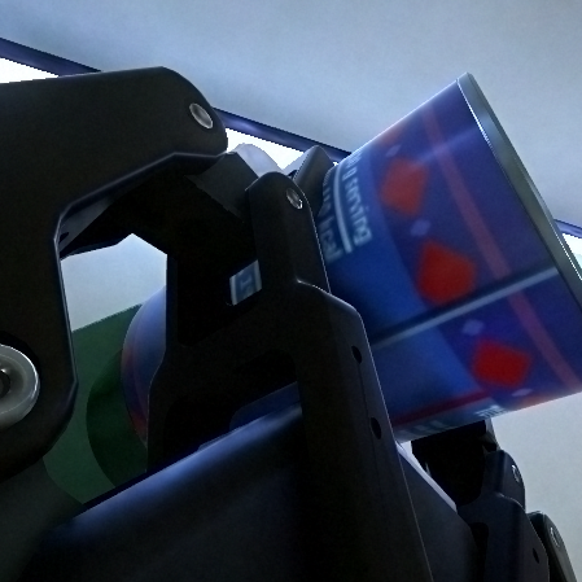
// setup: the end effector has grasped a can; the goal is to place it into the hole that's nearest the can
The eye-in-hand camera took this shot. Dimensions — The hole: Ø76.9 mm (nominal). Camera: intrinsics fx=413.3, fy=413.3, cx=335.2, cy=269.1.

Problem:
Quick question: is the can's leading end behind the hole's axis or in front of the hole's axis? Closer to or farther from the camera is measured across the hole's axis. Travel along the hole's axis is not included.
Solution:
In front
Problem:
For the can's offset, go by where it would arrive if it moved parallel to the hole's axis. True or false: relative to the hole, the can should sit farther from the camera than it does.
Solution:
True
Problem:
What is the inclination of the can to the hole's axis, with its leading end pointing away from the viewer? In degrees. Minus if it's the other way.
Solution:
2.5
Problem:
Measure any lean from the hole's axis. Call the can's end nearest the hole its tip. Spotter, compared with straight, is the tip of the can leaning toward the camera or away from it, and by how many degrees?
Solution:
Away from the camera, 2.5°
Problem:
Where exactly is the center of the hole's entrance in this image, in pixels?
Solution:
[197, 412]
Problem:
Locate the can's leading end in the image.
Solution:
[222, 375]
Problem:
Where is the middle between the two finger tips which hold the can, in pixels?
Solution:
[379, 261]
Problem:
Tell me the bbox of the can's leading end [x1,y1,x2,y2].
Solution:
[119, 281, 293, 491]
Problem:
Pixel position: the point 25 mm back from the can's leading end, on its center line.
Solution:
[272, 351]
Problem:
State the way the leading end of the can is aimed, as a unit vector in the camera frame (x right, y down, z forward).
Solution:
[-0.78, 0.43, 0.45]
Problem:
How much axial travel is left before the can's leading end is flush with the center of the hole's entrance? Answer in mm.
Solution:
28.1 mm
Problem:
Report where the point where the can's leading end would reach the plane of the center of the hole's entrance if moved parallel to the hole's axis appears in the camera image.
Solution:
[189, 416]
